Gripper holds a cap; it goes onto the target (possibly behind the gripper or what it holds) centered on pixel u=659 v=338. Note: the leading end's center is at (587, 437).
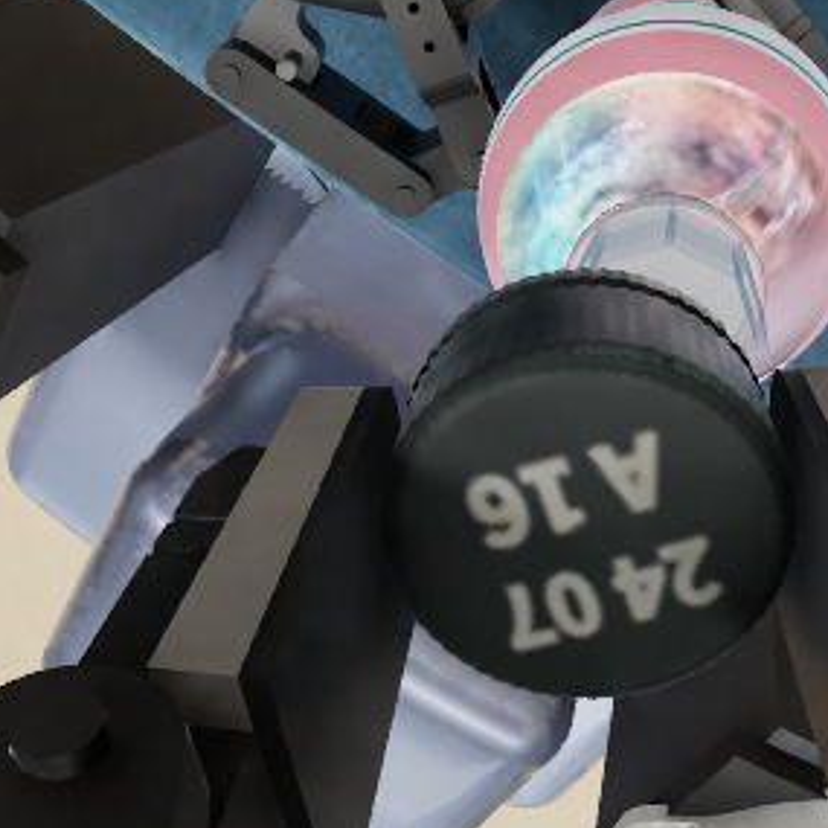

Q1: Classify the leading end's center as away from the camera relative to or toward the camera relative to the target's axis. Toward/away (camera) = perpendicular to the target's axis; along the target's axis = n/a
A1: toward

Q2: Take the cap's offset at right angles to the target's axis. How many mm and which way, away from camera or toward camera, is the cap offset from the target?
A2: 3.8 mm toward the camera.

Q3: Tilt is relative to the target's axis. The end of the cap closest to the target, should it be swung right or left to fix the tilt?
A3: It should be swung right.

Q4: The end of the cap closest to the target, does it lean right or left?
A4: It leans left.

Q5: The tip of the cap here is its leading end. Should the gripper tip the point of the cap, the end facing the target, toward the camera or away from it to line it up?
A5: Toward the camera

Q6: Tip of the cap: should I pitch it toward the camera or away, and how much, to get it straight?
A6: Toward, 4°

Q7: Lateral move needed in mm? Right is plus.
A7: 5.4 mm

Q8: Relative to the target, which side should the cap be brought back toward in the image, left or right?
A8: Right
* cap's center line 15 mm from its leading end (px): (588, 521)
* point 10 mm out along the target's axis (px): (655, 373)
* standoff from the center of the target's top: 34.2 mm
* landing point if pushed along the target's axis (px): (618, 301)
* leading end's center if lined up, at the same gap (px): (642, 485)
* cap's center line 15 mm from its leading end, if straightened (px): (565, 530)
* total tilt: 7 deg
